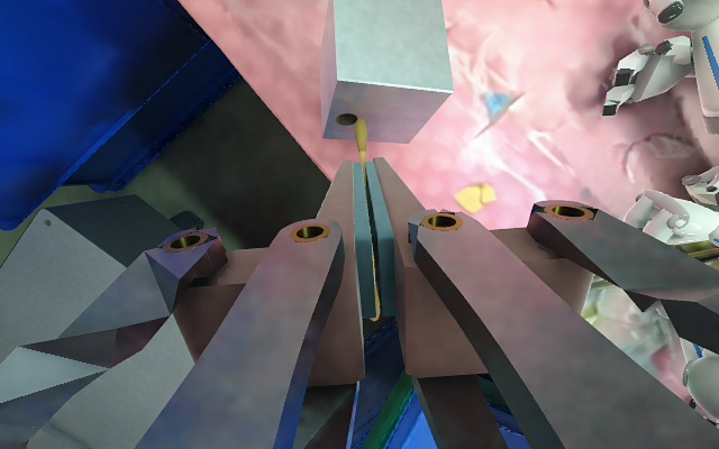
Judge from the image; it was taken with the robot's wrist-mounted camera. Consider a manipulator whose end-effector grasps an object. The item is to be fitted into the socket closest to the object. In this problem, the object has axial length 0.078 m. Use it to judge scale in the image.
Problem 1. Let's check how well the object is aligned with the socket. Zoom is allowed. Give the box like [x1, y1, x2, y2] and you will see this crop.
[310, 80, 430, 200]
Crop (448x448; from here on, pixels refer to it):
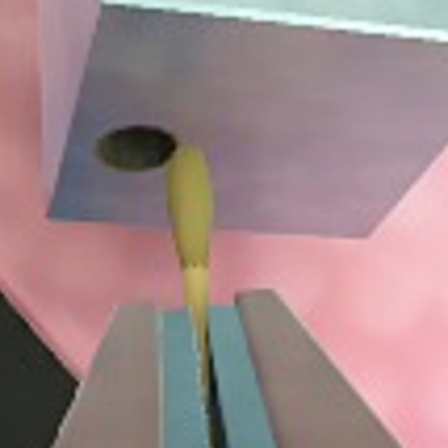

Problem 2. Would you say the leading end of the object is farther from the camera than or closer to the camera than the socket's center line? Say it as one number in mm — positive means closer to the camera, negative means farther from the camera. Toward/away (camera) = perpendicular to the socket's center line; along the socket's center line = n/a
3.0

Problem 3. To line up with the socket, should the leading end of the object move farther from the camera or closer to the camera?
Farther

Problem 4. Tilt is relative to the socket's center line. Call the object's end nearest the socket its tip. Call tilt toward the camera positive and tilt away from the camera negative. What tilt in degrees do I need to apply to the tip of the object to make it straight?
-7°

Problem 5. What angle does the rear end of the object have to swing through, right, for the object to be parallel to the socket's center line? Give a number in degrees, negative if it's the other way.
-1
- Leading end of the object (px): x=185, y=146
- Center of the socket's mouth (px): x=137, y=149
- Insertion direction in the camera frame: [-0.06, -0.98, 0.20]
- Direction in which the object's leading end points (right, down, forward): [-0.07, -0.99, 0.07]
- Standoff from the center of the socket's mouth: 1.8 mm
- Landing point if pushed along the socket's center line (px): x=184, y=130
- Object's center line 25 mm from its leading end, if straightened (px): x=200, y=371
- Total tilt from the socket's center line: 7°
